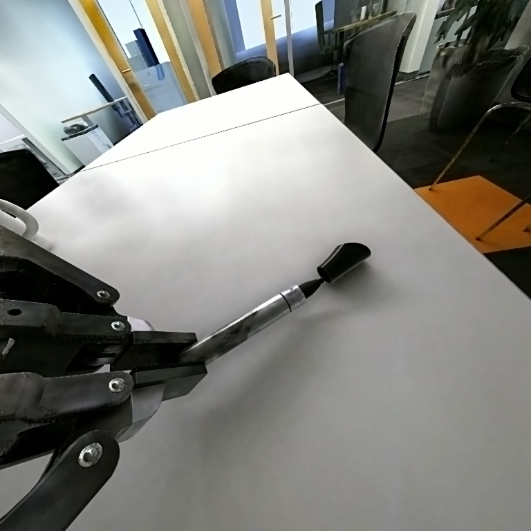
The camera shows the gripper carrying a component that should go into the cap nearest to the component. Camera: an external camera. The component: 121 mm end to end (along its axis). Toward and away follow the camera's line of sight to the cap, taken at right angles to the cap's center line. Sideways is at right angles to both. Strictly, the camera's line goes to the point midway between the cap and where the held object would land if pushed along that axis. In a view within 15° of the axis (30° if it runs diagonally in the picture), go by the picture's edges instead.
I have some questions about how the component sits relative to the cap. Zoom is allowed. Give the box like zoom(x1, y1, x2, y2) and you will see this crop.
zoom(270, 230, 370, 330)
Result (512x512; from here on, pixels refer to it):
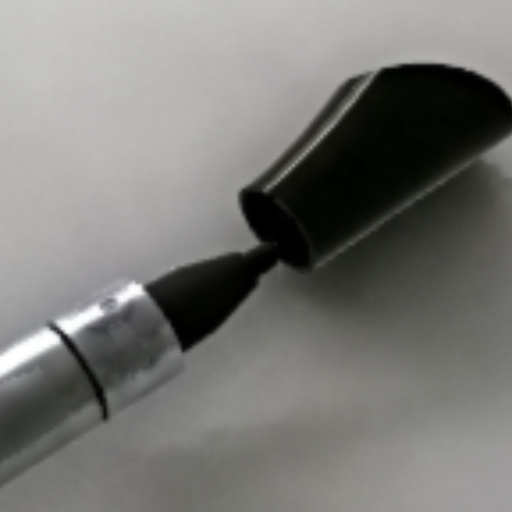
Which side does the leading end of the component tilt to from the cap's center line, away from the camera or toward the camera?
away
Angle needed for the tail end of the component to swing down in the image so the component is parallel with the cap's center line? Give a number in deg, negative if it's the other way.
+5
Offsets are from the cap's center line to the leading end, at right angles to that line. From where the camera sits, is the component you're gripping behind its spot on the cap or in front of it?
In front
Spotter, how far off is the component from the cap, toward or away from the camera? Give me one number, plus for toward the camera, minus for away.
+3.3 mm
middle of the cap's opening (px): (276, 229)
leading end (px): (280, 247)
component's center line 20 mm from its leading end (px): (170, 314)
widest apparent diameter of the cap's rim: 93 px
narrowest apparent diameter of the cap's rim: 37 px
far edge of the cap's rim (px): (262, 240)
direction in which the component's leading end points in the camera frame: [0.86, -0.45, 0.25]
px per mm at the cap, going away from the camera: 2.8
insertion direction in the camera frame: [0.81, -0.55, 0.19]
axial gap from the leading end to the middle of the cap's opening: 2.7 mm
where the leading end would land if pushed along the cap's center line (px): (294, 237)
